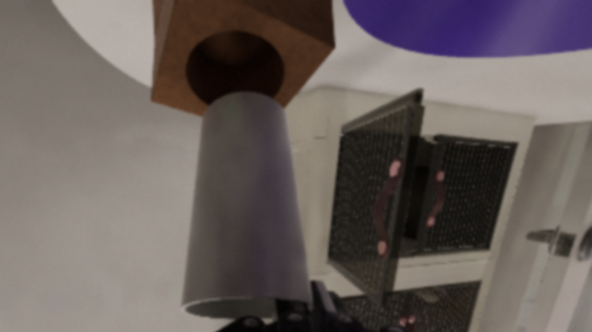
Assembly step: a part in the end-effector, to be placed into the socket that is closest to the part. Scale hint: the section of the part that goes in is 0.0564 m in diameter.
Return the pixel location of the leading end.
(244, 127)
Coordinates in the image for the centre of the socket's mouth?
(235, 77)
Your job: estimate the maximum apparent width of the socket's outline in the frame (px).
99 px
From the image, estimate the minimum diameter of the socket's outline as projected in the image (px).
81 px
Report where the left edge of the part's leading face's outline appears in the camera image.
(201, 127)
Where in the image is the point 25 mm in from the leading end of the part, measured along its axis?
(245, 162)
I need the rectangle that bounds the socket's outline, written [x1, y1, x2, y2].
[185, 30, 284, 111]
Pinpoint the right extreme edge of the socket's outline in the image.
(284, 77)
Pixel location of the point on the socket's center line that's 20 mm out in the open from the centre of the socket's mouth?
(235, 107)
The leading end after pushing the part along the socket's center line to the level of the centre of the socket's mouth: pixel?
(244, 92)
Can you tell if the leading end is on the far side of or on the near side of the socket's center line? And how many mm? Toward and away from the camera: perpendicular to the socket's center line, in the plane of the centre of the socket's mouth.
Far side, 11.5 mm
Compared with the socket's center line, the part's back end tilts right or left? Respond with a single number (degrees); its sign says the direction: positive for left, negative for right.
0
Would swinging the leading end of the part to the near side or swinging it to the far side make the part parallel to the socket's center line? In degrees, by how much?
Near side, 6 degrees
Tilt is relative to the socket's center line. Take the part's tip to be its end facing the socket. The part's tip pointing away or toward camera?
away
